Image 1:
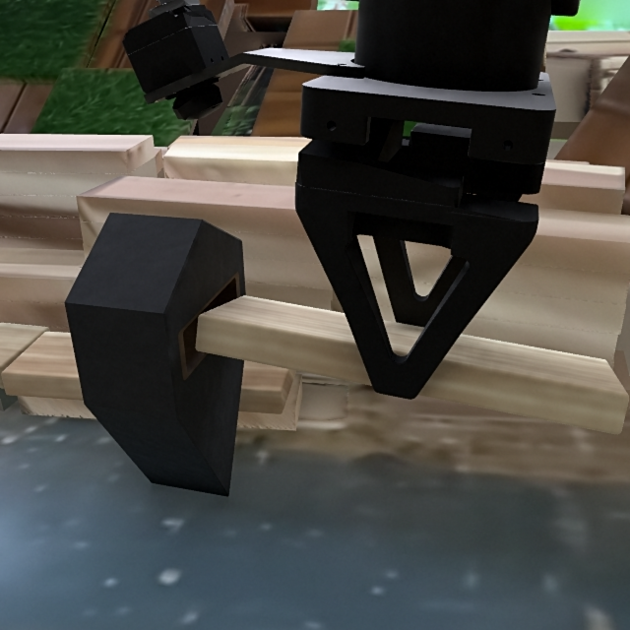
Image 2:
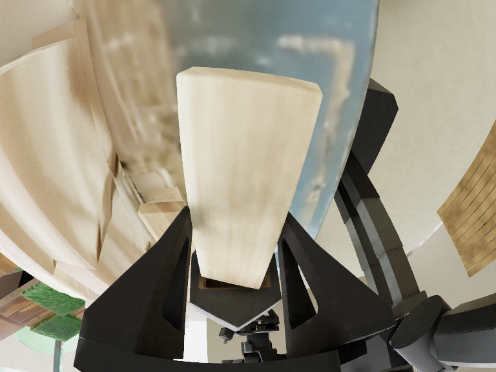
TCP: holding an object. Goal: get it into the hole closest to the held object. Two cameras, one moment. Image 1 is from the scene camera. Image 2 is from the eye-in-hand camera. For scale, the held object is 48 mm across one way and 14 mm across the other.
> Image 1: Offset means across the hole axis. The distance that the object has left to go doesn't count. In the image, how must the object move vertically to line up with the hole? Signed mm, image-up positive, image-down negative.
-0.9 mm
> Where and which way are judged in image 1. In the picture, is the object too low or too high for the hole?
It's too high in the picture.
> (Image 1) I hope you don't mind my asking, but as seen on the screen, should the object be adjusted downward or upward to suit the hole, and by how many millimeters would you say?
Downward, 0.9 mm
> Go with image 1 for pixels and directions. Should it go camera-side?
Yes.
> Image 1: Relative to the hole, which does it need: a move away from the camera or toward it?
toward
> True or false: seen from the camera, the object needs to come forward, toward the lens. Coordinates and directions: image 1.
True
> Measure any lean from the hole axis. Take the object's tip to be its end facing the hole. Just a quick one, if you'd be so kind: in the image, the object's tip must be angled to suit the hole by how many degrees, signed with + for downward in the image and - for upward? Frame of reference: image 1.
+4°
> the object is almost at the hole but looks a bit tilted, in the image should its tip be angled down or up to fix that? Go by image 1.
its tip should be angled down.
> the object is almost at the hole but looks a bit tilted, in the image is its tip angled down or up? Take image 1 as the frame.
its tip is angled up.
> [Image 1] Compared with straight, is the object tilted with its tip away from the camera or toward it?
It's tilted with its tip toward the camera.
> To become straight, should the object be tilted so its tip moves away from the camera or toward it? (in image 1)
It should be tilted so its tip moves away from the camera.
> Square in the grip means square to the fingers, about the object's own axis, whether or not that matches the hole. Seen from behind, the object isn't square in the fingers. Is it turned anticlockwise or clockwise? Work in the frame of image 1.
clockwise
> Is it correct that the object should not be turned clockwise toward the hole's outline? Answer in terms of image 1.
Yes
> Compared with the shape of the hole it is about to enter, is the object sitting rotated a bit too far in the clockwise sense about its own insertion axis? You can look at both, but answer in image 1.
Yes
